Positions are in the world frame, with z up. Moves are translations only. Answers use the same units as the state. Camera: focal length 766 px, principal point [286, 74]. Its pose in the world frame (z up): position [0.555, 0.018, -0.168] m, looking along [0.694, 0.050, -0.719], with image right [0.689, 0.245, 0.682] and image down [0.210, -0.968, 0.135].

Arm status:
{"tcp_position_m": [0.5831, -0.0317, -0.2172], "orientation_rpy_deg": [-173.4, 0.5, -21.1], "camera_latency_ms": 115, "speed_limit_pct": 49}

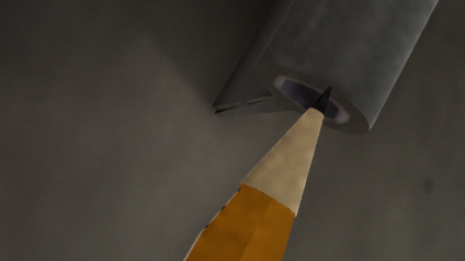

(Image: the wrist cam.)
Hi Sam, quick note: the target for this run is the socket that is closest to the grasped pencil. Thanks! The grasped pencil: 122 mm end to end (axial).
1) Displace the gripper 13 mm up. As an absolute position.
[0.5831, -0.0317, -0.2042]
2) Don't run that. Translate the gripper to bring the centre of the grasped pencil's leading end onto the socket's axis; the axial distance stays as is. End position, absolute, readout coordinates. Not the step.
[0.5885, -0.0338, -0.2246]
